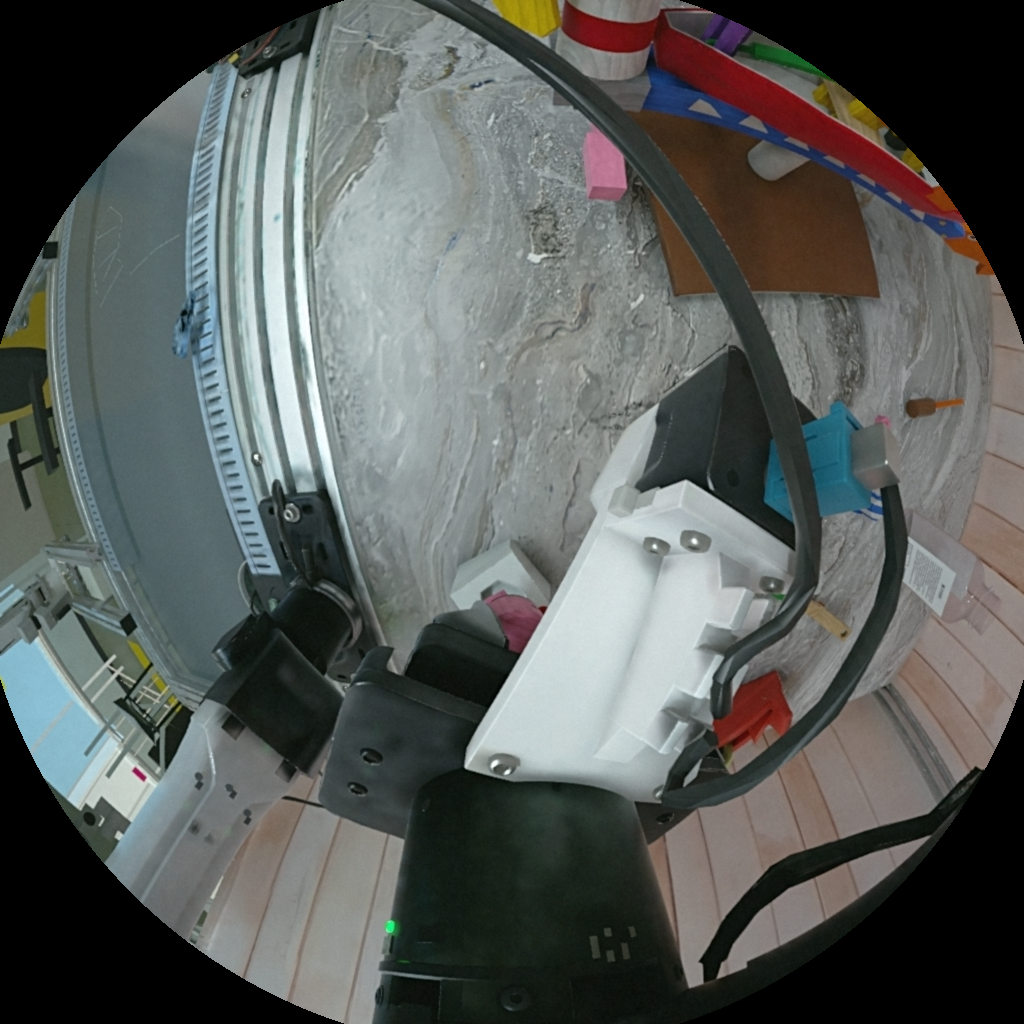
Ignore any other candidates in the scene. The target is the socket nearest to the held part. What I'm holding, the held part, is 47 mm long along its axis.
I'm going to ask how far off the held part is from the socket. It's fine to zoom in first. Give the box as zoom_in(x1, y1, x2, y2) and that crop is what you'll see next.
zoom_in(430, 540, 580, 690)
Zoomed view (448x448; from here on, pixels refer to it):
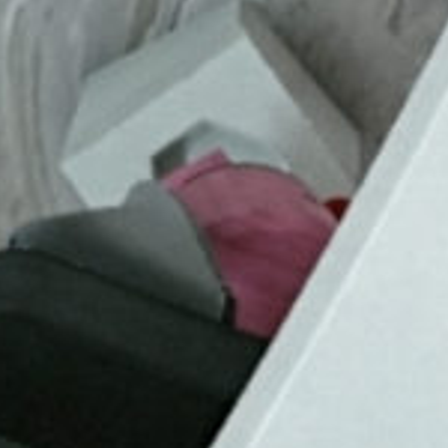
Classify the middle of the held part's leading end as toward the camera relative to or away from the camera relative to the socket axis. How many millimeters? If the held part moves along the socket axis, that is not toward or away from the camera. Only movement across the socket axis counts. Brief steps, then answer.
Leading end at [229, 228], socket at [223, 199]
Gap along the axis ≈ 26.7 mm
Pushed straight in, it lands at [218, 188]
Its miss has a component of 11.3 px toward the camera
Scale that way ≈ 4.64 px/mm
Offset = 11.3 / 4.64 = 2.4 mm
=> Toward, 2.4 mm
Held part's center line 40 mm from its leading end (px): [260, 307]
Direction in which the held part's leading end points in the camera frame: [-0.13, -0.02, 0.99]
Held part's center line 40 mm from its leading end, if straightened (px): [252, 310]
